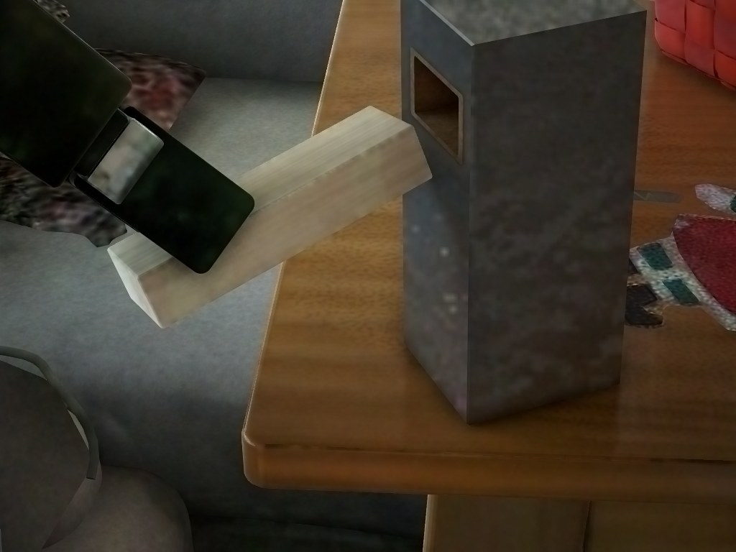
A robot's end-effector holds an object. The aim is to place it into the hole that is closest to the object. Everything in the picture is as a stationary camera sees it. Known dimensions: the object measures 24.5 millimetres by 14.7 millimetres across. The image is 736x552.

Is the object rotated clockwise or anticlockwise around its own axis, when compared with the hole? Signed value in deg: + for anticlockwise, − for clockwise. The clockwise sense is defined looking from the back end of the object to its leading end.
+12
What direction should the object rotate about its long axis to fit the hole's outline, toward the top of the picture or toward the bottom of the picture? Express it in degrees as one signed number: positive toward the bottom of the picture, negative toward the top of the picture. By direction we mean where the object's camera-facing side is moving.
+12
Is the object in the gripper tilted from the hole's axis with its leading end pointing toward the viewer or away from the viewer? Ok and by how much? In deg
Toward, 2°
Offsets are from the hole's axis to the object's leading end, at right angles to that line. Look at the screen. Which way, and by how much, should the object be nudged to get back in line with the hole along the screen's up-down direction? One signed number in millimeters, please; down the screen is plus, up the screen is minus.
-6.6 mm
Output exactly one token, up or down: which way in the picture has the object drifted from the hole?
down
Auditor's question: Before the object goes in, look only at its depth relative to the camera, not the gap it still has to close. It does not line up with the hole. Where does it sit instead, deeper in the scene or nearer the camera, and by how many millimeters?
Deeper in the scene, 8.2 mm
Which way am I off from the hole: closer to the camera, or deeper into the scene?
Deeper into the scene.
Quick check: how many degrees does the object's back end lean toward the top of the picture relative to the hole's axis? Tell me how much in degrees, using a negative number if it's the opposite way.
-16
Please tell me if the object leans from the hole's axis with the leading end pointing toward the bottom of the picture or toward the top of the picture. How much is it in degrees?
Up, 16°
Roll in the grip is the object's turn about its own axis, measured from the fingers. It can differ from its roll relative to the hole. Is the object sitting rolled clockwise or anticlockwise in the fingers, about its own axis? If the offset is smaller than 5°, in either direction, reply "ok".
Clockwise
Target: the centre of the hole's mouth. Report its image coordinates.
x=435, y=105
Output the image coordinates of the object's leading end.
x=401, y=140
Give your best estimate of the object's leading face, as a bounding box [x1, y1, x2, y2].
[370, 104, 434, 177]
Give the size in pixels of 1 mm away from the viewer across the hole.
1.6
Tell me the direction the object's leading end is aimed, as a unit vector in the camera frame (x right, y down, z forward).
[0.84, -0.48, 0.25]
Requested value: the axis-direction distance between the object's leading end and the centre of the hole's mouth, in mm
7.4 mm
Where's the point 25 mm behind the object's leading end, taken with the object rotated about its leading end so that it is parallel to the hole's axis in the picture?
x=306, y=161
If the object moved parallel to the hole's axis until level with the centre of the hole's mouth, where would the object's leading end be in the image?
x=429, y=134
